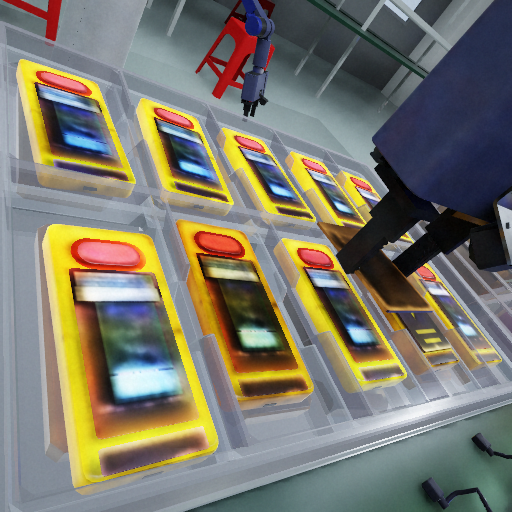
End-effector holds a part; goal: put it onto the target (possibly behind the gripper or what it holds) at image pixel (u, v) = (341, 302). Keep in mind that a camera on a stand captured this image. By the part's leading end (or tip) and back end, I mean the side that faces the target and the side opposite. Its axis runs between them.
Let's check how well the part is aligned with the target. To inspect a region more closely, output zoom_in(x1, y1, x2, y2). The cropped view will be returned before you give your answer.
zoom_in(230, 190, 480, 440)
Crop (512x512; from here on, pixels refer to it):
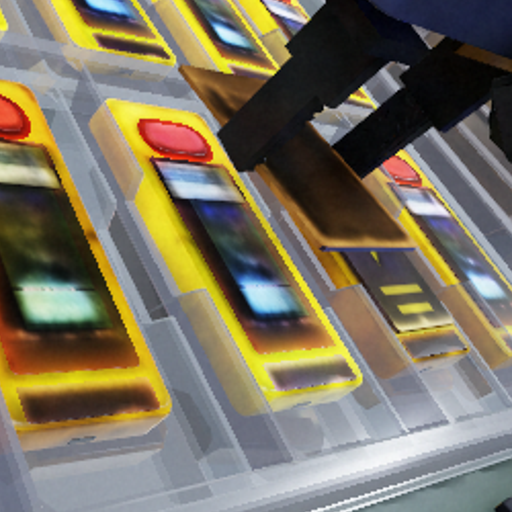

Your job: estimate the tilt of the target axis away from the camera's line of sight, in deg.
60.2

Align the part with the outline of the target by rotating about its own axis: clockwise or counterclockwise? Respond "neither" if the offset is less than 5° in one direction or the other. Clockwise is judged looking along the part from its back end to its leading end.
neither

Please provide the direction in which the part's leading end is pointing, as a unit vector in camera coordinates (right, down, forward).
[-0.46, 0.73, 0.50]

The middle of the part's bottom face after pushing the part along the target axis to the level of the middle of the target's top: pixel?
[223, 220]

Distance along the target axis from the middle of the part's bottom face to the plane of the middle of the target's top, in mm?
37.6 mm

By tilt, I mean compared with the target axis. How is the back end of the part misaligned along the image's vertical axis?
Tilted up

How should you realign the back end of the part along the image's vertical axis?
Tilt it down

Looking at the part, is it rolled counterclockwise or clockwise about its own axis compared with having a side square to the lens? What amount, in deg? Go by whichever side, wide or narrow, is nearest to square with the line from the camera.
30.4° clockwise

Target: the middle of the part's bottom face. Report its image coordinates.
[291, 156]

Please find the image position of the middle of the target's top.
[229, 229]

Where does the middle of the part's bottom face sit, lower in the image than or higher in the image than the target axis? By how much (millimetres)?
3.8 mm higher

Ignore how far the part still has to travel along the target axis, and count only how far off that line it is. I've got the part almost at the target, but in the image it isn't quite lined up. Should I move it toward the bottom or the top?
bottom

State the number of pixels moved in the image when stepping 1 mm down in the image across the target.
2.8
